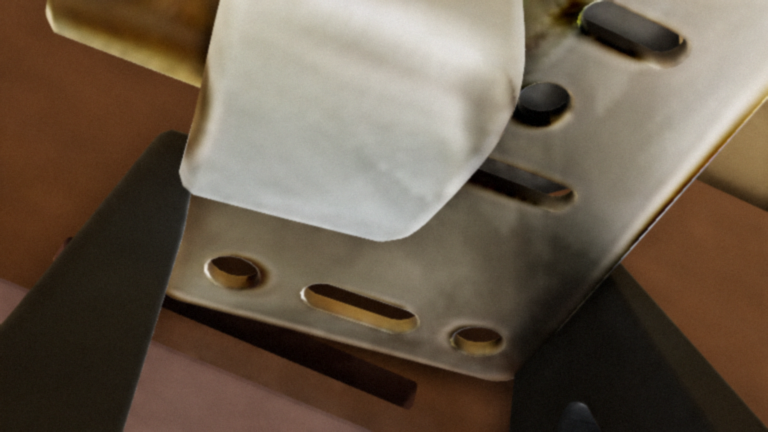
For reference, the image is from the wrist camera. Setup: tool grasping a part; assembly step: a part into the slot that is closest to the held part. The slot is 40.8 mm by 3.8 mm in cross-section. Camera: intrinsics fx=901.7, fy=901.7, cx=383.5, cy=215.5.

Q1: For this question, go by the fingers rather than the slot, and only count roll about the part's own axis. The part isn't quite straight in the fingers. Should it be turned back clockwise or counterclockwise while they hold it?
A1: It should be turned back counterclockwise, 3 degrees.
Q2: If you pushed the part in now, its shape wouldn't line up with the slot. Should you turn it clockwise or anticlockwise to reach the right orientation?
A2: Turn it clockwise.
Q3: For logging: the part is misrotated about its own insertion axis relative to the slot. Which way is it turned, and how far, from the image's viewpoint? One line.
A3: counterclockwise 9 degrees
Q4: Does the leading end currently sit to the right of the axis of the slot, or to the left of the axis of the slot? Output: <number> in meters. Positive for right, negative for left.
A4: 0.009
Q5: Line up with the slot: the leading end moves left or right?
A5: left
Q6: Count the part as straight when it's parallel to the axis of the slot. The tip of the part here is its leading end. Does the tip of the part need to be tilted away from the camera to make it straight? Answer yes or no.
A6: no
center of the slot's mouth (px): x=240, y=324
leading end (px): x=332, y=337
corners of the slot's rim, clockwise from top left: x=68, y=235, x=418, y=382, x=411, y=411, x=50, y=261
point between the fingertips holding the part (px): x=378, y=233
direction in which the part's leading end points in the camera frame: [-0.34, 0.59, 0.73]
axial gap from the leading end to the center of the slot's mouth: 0.004 m
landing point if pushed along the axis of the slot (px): x=321, y=356
